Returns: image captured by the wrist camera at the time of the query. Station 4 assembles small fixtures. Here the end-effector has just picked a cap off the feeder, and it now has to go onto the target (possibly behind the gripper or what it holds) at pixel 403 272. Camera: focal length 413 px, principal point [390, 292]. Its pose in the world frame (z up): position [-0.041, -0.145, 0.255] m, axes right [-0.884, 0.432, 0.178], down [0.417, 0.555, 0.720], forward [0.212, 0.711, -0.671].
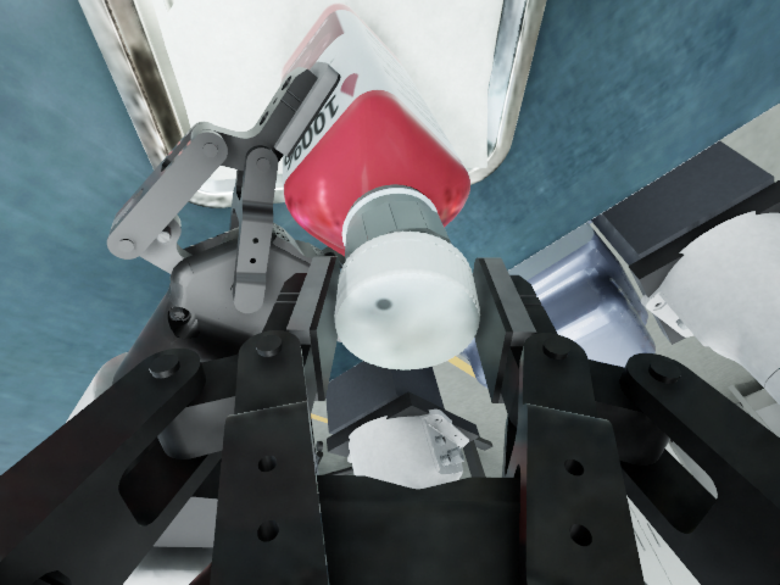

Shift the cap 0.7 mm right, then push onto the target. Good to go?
No. Tilt the cap's tail end 8.9° right and 6.0° away from the camera, pivoting on its leading end. Then make that move, and slide it straight on.
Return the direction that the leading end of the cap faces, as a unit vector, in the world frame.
[-0.13, 0.14, -0.98]
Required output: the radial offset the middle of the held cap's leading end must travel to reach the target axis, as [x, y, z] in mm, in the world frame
[-0.6, 0.4, 0.0]
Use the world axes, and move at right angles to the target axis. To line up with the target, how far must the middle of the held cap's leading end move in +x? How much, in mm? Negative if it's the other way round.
-0.6
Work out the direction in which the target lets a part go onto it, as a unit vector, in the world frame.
[0.00, 0.00, -1.00]
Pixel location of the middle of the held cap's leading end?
[405, 285]
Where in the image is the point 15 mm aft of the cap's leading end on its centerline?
[407, 321]
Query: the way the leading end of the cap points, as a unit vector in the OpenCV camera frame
[0.00, -0.68, 0.73]
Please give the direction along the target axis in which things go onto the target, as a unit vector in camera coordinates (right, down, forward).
[-0.18, -0.72, 0.67]
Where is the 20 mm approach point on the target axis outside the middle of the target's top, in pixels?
[417, 320]
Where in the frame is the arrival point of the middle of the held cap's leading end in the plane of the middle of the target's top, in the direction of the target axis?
[401, 272]
